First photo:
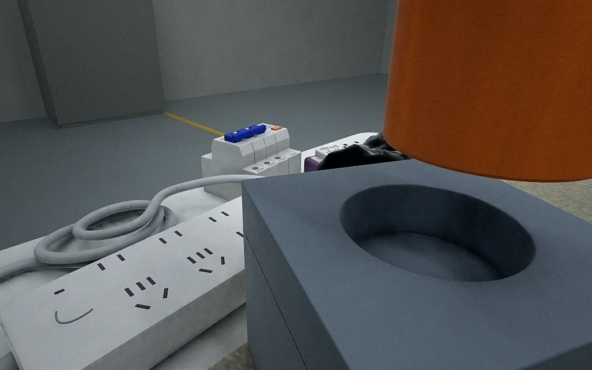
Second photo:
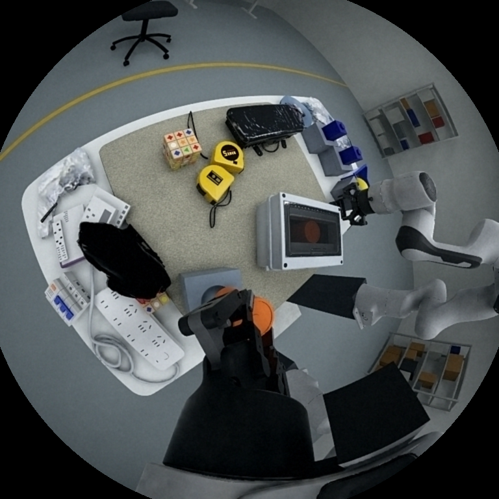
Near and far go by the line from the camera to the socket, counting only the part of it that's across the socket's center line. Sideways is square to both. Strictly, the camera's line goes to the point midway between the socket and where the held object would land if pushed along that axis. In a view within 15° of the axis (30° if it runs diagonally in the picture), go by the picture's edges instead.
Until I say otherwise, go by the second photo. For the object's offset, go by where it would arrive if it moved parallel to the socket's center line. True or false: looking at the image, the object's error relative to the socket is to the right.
True
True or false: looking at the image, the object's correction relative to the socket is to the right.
False
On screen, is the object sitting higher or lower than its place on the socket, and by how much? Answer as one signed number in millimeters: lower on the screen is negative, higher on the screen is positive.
+3.4 mm
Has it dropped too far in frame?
No
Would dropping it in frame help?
Yes
